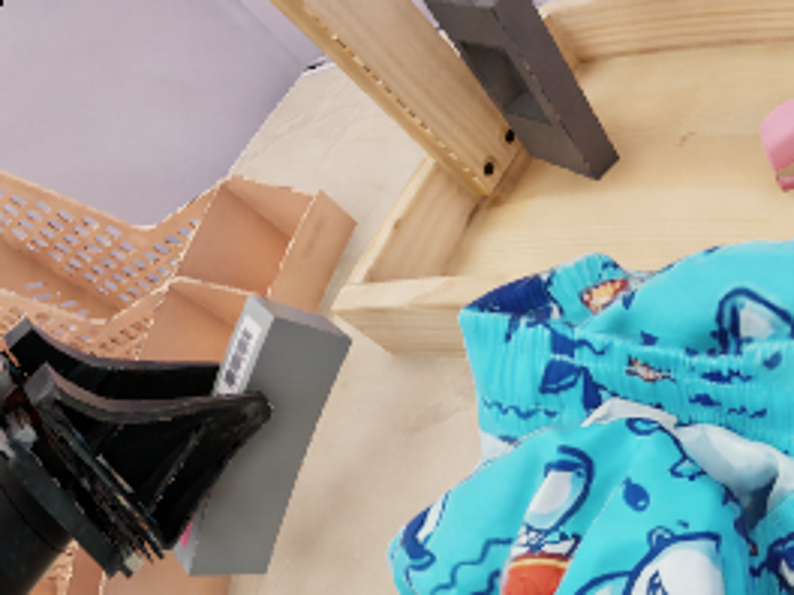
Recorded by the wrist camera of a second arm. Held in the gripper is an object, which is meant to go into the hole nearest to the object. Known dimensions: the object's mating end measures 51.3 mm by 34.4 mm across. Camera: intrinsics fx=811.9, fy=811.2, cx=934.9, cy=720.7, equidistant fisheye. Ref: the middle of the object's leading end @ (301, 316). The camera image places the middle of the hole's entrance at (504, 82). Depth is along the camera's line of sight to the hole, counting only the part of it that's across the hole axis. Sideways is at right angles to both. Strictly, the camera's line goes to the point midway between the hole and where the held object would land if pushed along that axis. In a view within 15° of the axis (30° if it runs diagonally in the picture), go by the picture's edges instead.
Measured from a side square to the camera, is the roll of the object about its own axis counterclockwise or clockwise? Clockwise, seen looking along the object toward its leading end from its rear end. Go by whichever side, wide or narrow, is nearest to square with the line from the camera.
Clockwise
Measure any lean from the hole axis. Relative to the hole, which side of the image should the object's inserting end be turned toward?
Right
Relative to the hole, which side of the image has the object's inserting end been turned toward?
Left
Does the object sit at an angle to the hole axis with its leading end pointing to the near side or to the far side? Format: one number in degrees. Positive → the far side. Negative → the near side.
-9
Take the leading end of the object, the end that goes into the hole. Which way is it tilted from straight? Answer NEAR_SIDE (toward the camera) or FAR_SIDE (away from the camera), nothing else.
NEAR_SIDE
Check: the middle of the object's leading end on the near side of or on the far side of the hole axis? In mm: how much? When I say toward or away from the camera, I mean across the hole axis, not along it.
Hard to tell from this view: probably between 7.0 mm to the near side and 11.0 mm to the far side. I'd look again from closer, or from another side.
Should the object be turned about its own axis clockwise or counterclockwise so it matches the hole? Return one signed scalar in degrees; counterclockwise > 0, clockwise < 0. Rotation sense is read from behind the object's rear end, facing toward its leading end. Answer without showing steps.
0
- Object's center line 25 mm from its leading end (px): (279, 365)
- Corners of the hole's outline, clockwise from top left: (459, 41), (503, 50), (550, 123), (506, 110)
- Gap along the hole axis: 143.6 mm
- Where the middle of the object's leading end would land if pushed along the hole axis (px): (500, 82)
